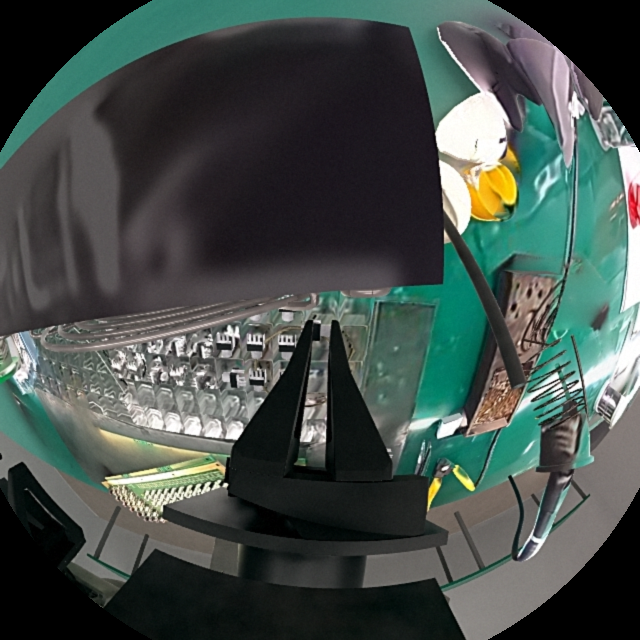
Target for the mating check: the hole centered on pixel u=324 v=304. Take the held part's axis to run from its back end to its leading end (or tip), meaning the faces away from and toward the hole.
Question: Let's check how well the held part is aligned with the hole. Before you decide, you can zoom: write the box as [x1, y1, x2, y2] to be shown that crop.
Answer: [260, 260, 390, 390]
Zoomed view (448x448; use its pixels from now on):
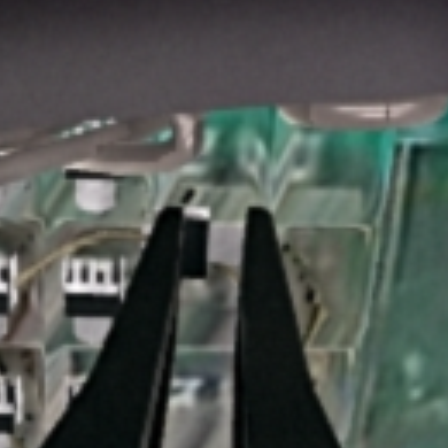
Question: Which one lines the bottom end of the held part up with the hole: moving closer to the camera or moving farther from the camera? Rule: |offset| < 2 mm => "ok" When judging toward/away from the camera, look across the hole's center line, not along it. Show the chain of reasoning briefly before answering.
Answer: Leading end at [194, 236], hole at [221, 151]
Gap along the axis ≈ 3.9 mm
Pushed straight in, it lands at [193, 228]
Its miss has a component of 69.0 px farther from the camera
Scale that way ≈ 5.67 px/mm
Offset = 69.0 / 5.67 = 12.2 mm
Answer: closer
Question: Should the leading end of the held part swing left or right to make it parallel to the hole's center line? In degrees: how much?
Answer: left, 3 deg
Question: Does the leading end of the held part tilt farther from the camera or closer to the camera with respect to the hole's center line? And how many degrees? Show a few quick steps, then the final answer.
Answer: Leading end at [194, 236]
10 mm back along its center line: [192, 249]
If it were straight, that would be at [198, 259]
The difference has a component of 10.1 px closer to the camera
At about 5.99 px/mm, that's 10.1 / 5.99 = 1.7 mm
Its back end leans asin(1.7 / 10) = 10° that way, so its leading end points farther from the camera
Answer: farther, 10 deg
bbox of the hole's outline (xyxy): [161, 79, 282, 220]
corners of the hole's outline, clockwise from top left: [170, 79], [282, 86], [268, 220], [161, 215]
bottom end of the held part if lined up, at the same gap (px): [222, 157]
